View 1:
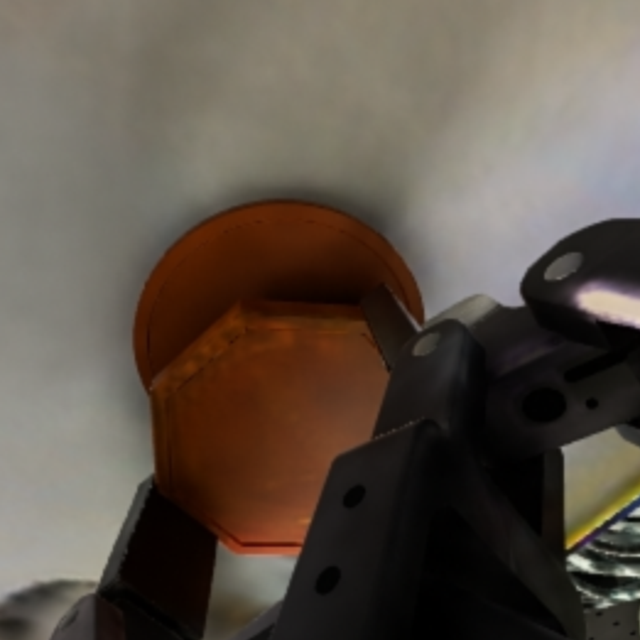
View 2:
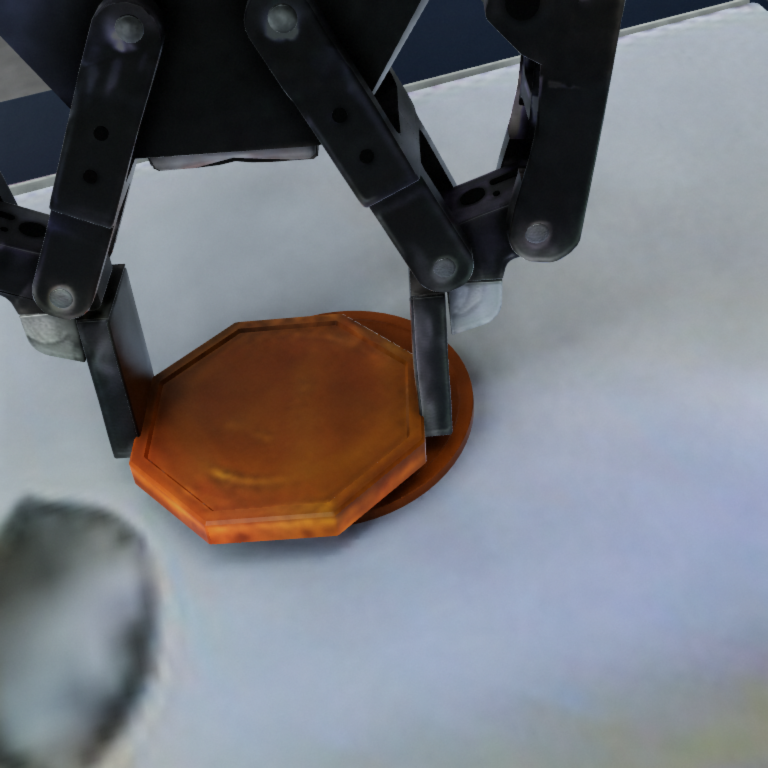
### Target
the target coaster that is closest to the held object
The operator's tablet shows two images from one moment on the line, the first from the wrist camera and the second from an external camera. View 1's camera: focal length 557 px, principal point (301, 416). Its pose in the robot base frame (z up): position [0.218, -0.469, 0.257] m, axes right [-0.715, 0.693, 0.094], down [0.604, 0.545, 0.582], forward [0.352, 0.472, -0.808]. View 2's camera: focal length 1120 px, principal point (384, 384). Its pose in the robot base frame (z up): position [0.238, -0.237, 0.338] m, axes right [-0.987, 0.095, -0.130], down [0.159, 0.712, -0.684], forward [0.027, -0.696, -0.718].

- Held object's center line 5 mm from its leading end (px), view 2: (281, 415)
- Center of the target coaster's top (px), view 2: (332, 405)
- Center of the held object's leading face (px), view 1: (294, 433)
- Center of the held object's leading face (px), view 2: (284, 431)
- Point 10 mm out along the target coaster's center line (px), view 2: (325, 376)
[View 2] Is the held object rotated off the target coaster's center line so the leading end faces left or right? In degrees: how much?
3.9° left
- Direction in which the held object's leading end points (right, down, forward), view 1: [-0.08, -0.50, 0.86]
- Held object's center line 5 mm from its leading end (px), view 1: (295, 445)
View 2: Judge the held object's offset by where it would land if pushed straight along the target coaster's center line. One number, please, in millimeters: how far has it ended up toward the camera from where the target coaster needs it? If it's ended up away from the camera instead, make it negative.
+12.0 mm
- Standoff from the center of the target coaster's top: 8.3 mm
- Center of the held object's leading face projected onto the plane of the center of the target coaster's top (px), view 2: (291, 455)
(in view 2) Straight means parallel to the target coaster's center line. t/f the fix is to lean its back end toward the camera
true
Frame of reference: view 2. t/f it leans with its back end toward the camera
false
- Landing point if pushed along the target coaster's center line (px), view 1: (291, 413)
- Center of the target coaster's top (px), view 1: (281, 353)
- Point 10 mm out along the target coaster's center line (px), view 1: (284, 376)
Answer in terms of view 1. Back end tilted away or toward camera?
toward
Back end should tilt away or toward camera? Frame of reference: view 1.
away
